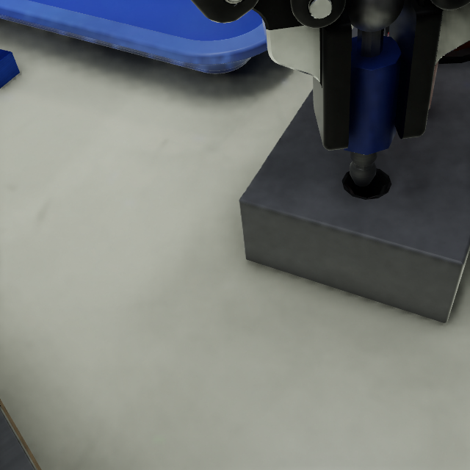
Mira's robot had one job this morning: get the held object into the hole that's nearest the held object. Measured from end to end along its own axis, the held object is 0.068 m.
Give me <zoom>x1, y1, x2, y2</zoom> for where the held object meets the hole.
<zoom>310, 110, 430, 230</zoom>
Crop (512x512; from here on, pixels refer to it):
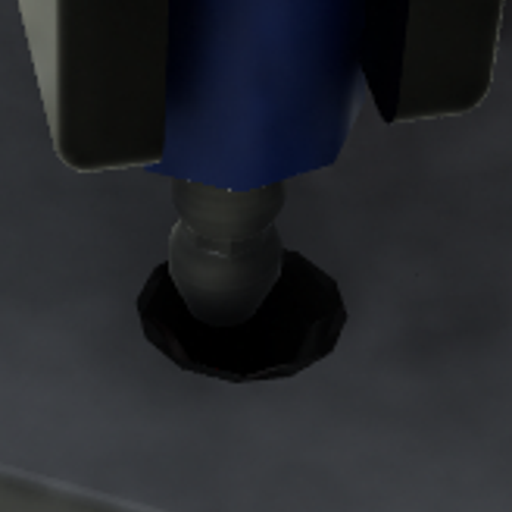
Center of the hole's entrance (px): x=241, y=309
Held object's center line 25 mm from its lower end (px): x=237, y=28
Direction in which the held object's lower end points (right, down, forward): [0.11, 0.67, 0.74]
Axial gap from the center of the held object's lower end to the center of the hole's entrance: 2.6 mm
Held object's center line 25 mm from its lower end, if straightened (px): x=247, y=27
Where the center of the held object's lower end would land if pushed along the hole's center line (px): x=219, y=332
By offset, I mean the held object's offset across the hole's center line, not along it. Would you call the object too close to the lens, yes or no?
Yes
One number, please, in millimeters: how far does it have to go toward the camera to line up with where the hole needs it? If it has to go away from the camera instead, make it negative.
-2.6 mm
